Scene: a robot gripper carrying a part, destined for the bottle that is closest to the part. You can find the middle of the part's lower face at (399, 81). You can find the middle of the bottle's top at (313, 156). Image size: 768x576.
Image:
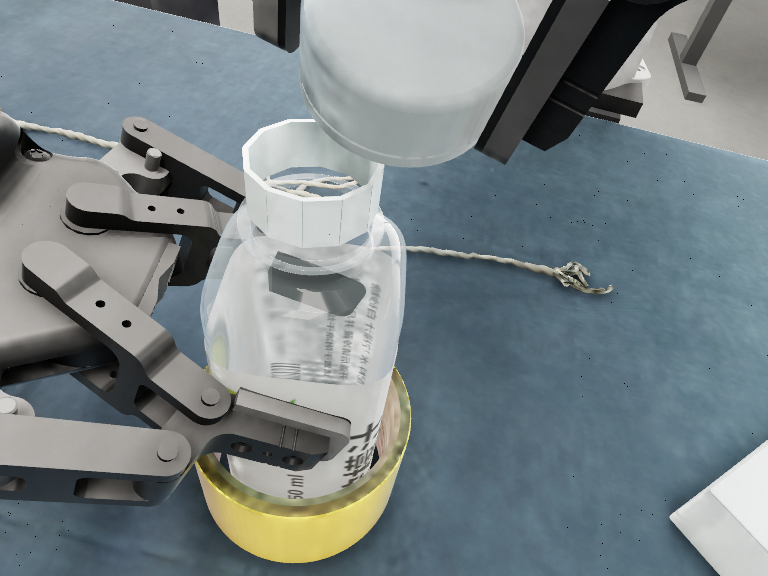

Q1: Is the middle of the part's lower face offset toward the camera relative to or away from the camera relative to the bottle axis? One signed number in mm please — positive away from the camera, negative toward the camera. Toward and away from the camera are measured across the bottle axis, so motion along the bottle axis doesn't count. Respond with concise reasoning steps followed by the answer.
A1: Leading end at (399, 81), bottle at (313, 156)
Gap along the axis ≈ 26.2 mm
Pushed straight on, it lands at (384, 184)
Its miss has a component of 20.9 px toward the camera
Scale that way ≈ 2.48 px/mm
Offset = 20.9 / 2.48 = 8.4 mm
Answer: -8.4
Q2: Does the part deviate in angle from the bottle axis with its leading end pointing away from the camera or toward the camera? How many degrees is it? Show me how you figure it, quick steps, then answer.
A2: If it were straight, the part would be seen about 63° from end-on
It's seen about 42° from end-on
Its back end leans 63 - 42 = 21° toward the camera, so its leading end points away from the camera
Answer: 21° away
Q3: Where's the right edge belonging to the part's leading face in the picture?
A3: (496, 95)
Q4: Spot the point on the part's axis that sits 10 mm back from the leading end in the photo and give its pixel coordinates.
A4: (408, 45)
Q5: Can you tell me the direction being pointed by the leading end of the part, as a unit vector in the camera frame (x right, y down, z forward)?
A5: [-0.14, 0.34, 0.93]
